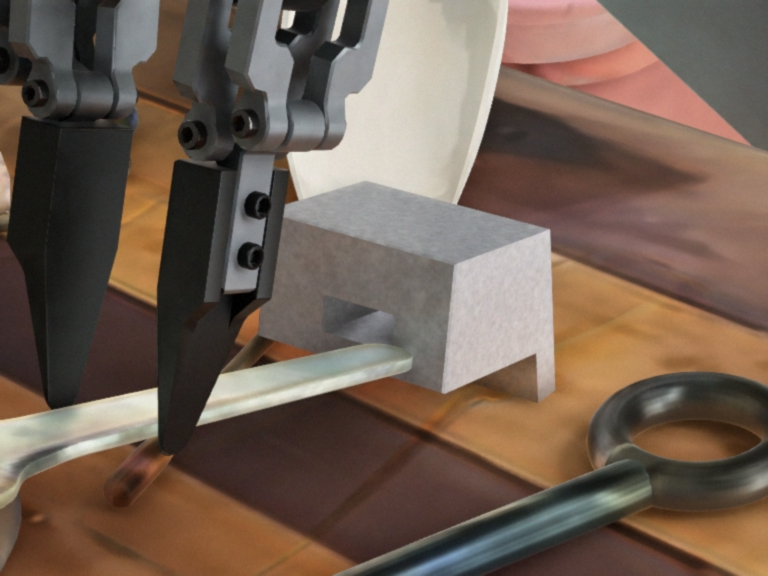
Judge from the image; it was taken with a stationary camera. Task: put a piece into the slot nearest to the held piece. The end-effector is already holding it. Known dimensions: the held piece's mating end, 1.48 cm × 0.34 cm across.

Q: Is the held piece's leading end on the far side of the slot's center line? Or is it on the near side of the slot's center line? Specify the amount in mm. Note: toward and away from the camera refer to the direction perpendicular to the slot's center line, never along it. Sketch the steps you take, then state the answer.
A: Leading end at (400, 354), slot at (357, 323)
Gap along the axis ≈ 0.7 mm
Pushed straight in, it lands at (402, 353)
Its miss has a component of 30.5 px to the near side
Scale that way ≈ 3.38 px/mm
Offset = 30.5 / 3.38 = 9.0 mm
Final answer: Near side, 9.0 mm
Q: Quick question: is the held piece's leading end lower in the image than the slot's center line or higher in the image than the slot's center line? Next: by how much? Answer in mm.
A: Lower, 10.5 mm
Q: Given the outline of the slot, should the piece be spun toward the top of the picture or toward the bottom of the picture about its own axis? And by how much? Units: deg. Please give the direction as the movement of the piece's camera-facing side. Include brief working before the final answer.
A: Across its leading end, its midline runs from (399, 361) to (401, 347)
Matched to the slot, that would run from (399, 361) to (401, 347)
So it's rolled about 0°
Final answer: 0°
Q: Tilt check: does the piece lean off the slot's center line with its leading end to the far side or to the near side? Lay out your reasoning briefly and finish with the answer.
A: If it were straight, the piece would be seen about 37° from end-on
It's seen about 40° from end-on
Its rear end leans 40 - 37 = 3° to the far side, so its leading end points to the near side
Final answer: Near side
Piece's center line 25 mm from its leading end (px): (332, 370)
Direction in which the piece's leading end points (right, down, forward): [0.62, -0.13, 0.77]
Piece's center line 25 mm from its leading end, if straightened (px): (338, 379)
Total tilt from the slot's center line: 6°
